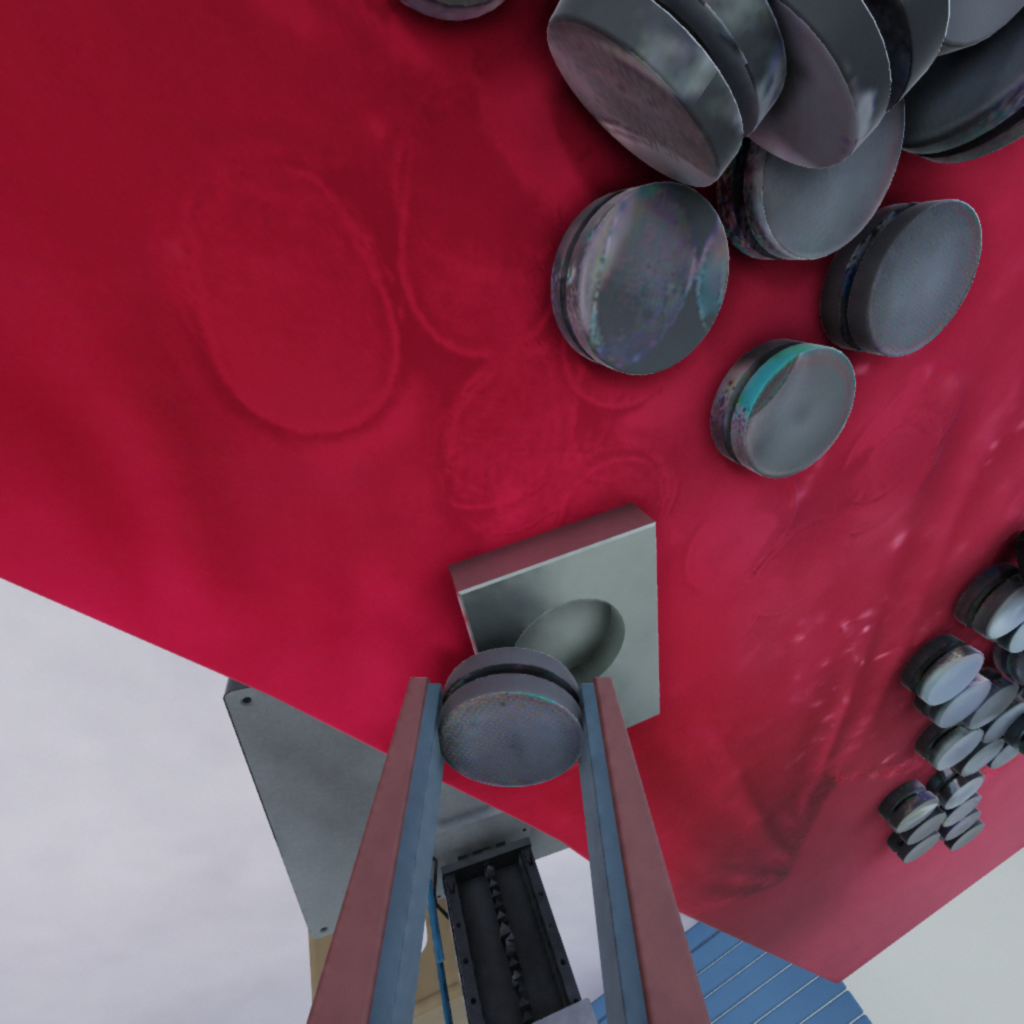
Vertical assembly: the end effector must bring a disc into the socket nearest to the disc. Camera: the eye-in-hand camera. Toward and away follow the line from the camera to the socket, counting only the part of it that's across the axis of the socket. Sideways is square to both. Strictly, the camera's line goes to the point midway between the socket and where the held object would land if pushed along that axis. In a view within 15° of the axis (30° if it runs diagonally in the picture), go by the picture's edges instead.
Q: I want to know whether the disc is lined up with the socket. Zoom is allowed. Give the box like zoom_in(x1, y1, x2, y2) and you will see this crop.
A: zoom_in(280, 400, 740, 860)
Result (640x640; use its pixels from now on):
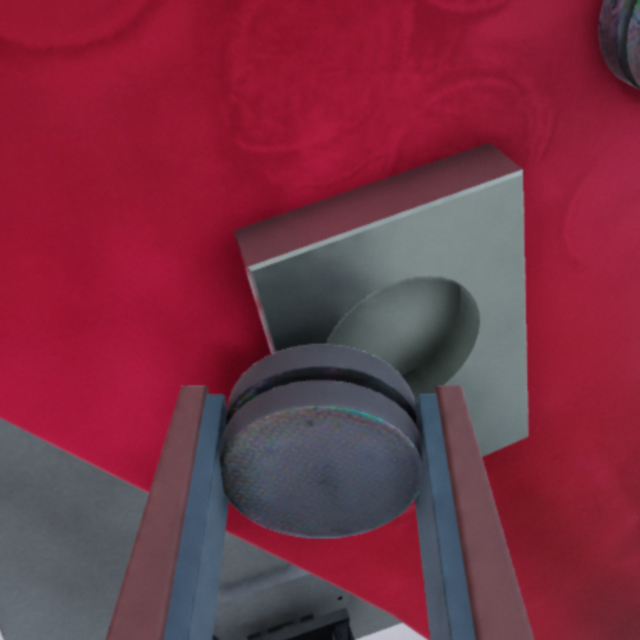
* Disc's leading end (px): [321, 411]
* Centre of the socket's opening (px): [402, 347]
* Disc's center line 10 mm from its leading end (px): [321, 462]
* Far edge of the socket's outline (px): [424, 397]
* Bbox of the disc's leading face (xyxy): [227, 342, 414, 472]
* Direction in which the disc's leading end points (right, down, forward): [0.01, -0.48, 0.88]
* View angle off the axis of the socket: 50°
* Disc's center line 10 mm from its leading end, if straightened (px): [341, 458]
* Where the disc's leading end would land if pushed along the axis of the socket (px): [305, 373]
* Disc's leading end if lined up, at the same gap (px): [424, 383]
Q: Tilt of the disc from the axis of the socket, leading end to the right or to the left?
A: Right
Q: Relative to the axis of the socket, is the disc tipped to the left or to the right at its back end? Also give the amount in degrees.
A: 18° left
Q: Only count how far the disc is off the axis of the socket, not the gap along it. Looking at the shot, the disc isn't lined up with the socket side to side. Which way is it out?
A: Left
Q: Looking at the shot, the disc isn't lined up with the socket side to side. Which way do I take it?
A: Right
